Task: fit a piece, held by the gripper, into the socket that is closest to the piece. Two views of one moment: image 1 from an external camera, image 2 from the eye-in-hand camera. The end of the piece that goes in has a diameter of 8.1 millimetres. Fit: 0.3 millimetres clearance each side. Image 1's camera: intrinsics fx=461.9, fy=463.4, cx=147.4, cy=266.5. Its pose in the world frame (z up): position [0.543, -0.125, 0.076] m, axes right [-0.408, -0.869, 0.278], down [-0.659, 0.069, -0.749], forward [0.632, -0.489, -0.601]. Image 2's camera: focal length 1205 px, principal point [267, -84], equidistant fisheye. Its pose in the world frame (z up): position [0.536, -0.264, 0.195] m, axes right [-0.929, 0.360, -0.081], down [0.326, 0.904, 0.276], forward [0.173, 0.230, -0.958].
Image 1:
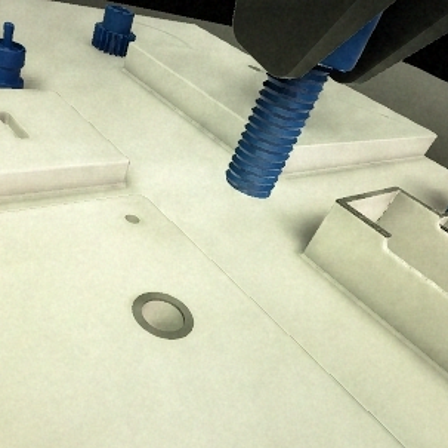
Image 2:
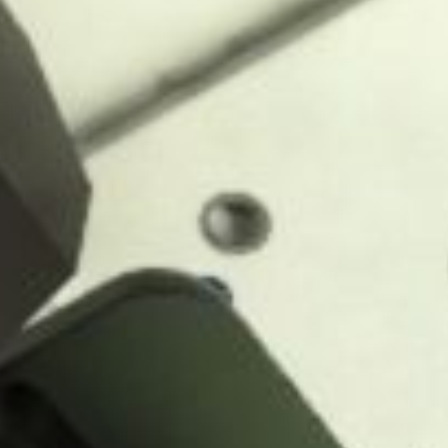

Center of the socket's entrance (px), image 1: [163, 314]
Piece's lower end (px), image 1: [247, 184]
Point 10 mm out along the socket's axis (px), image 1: [179, 276]
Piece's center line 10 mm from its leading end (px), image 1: [274, 125]
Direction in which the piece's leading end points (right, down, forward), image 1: [-0.28, 0.77, 0.58]
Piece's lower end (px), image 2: [205, 297]
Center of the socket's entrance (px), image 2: [235, 223]
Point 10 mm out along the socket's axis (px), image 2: [228, 254]
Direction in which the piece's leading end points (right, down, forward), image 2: [0.11, -0.27, 0.96]
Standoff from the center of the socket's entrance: 30.2 mm
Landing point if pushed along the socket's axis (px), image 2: [228, 199]
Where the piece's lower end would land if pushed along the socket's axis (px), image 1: [185, 314]
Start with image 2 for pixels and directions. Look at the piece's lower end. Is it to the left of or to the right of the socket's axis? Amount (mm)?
2.0 mm left
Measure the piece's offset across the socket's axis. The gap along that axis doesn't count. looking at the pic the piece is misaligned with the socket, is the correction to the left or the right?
to the right
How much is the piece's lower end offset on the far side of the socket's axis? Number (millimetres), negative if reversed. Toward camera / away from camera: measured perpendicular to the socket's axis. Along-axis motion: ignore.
-4.5
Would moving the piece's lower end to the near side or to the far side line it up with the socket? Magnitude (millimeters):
4.5 mm to the far side
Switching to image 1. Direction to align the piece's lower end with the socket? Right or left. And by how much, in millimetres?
4.0 mm left
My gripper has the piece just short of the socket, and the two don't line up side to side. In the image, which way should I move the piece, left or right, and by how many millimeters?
Left, 4.0 mm
